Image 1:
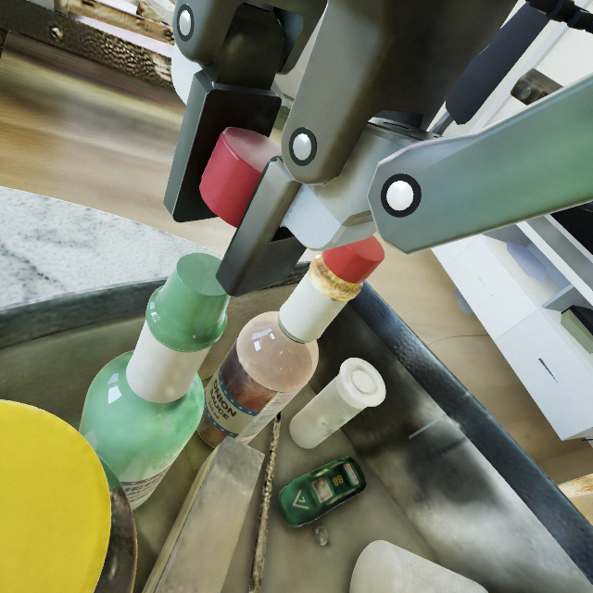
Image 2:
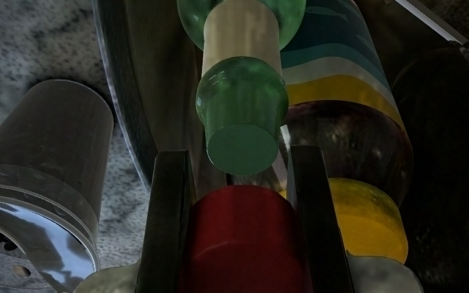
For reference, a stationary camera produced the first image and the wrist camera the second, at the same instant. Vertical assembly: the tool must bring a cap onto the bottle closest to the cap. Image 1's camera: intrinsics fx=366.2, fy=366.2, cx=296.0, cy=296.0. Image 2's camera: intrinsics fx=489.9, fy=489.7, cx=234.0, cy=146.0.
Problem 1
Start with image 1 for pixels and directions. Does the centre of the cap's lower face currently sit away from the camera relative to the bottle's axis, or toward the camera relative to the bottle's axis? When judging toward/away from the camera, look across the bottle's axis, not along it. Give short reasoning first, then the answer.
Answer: Image 1: leading end at [243, 205], bottle at [206, 273]
Image 2: leading end at [242, 226], bottle at [242, 150]
Let g be the gap along the axis, d the offset away from image 1's camera, and s the offset to the right in image 1
s ≈ 1.3 mm
In image 1 it looks 19.5 mm out along the axis: 0.74 g + 0.67 d - 0.01 s = 19.5
In image 2 it looks 15.4 mm out along the axis: 0.67 g - 0.55 d - 0.5 s = 15.4
Solving: g = 25.1 mm, d = 1.4 mm
Answer: Away
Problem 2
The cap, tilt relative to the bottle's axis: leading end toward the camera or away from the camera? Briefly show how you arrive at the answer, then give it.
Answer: Leading end at [243, 205]
10 mm back along its center line: [261, 173]
If it were straight, that would be at [258, 172]
The difference has a component of 0.8 px away from the camera
At about 1.85 px/mm, that's 0.8 / 1.85 = 0.4 mm
Its tail end leans asin(0.4 / 10) = 2° that way, so its leading end points toward the camera
Answer: Toward
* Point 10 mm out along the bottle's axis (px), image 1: [217, 249]
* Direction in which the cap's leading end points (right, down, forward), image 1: [-0.52, 0.63, 0.57]
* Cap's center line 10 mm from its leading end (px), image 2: [243, 264]
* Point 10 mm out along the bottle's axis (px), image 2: [242, 179]
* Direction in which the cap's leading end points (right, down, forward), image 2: [-0.01, -0.61, 0.80]
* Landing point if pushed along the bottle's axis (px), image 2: [242, 145]
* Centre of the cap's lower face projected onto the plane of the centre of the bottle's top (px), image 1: [212, 272]
